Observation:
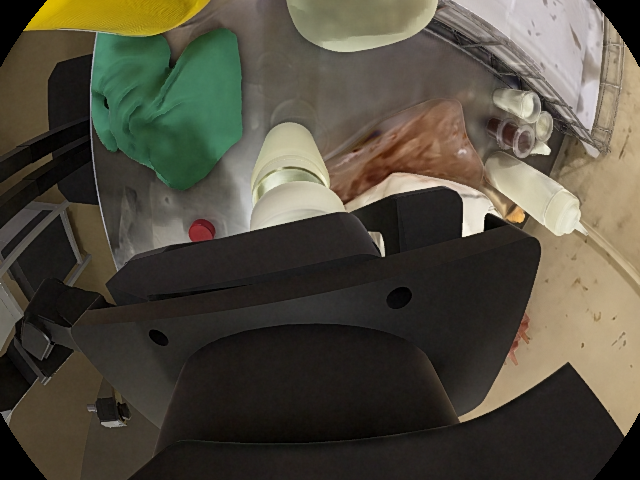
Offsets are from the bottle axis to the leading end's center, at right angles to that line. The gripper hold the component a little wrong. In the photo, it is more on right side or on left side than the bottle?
Right side
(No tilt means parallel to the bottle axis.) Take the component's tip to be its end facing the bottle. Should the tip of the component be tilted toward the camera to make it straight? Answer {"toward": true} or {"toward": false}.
{"toward": false}
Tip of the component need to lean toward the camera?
No
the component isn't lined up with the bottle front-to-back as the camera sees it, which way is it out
back, away from the camera
